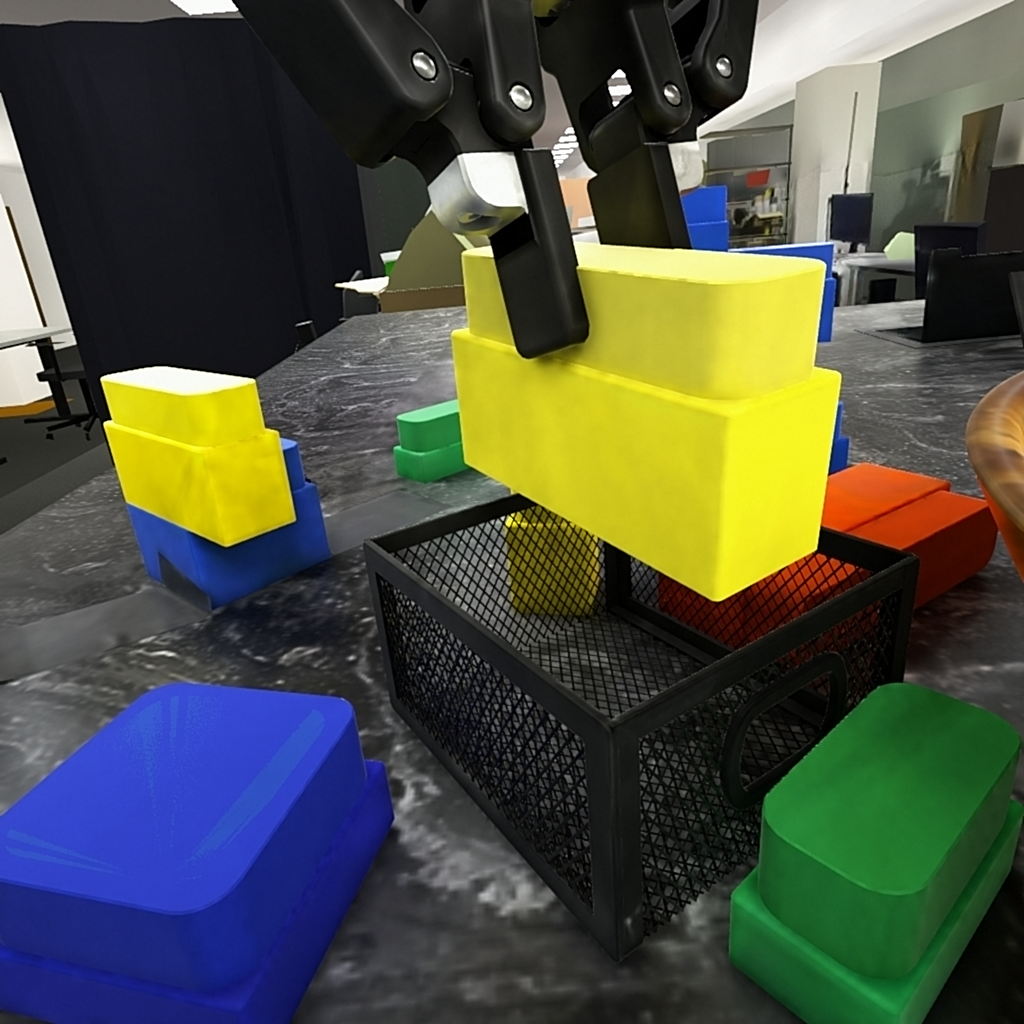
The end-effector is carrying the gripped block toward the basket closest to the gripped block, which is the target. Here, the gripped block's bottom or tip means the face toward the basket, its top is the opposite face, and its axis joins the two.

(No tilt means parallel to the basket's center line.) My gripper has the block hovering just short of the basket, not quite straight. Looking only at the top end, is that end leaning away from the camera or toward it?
Toward the camera.
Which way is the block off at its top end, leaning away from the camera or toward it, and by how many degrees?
Toward the camera, 5°
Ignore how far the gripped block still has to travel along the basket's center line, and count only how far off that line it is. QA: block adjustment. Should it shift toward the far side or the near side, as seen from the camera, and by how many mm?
Far side, 6 mm
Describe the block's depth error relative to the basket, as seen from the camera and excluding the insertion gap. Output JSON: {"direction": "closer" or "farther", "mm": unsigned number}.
{"direction": "closer", "mm": 6}
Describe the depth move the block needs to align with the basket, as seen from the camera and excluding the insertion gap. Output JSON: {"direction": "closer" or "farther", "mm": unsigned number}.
{"direction": "farther", "mm": 6}
